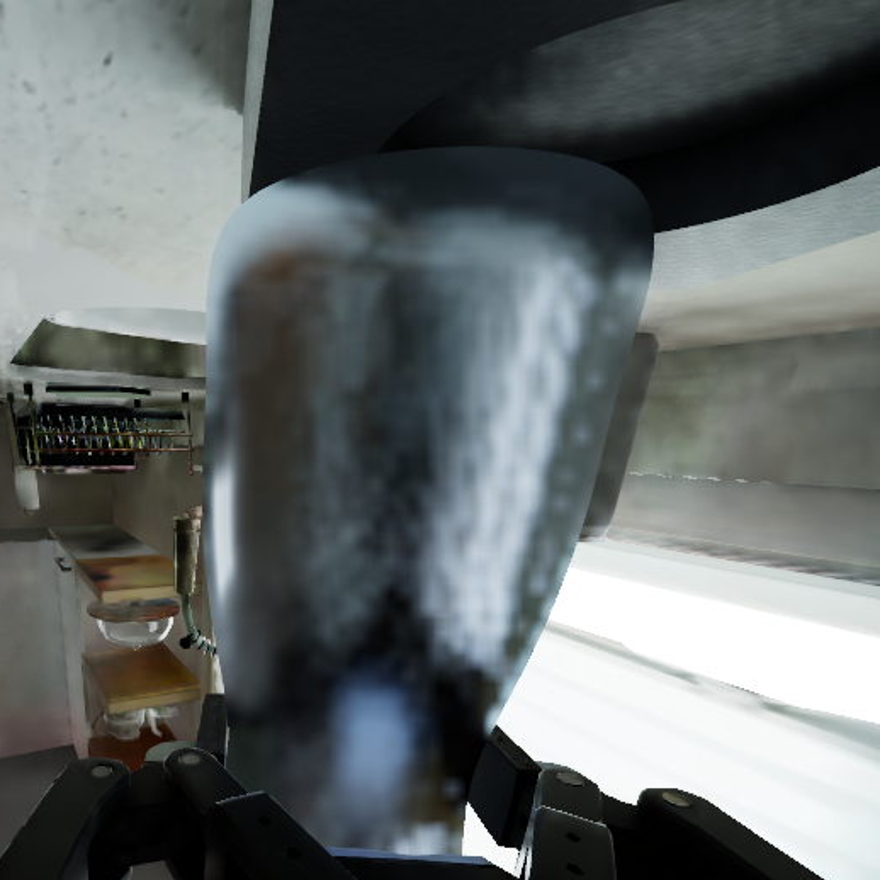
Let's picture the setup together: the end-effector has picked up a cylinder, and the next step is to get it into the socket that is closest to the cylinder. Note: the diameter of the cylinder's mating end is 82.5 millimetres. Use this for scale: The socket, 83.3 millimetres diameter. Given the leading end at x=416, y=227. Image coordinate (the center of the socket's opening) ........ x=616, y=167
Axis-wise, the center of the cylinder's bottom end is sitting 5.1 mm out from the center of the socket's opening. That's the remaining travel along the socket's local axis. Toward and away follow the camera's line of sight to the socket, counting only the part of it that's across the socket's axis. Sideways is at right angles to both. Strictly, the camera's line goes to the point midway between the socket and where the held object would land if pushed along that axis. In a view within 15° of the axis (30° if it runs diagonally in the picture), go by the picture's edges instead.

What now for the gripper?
Shift the cylinder 32 mm right and 2 mm towards the camera. Then push it straight in.
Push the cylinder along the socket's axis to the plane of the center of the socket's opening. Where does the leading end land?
x=420, y=196
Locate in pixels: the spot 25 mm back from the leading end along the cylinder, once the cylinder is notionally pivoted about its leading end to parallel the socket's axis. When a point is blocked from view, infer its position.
x=398, y=369
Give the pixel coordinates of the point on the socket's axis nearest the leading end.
x=608, y=204
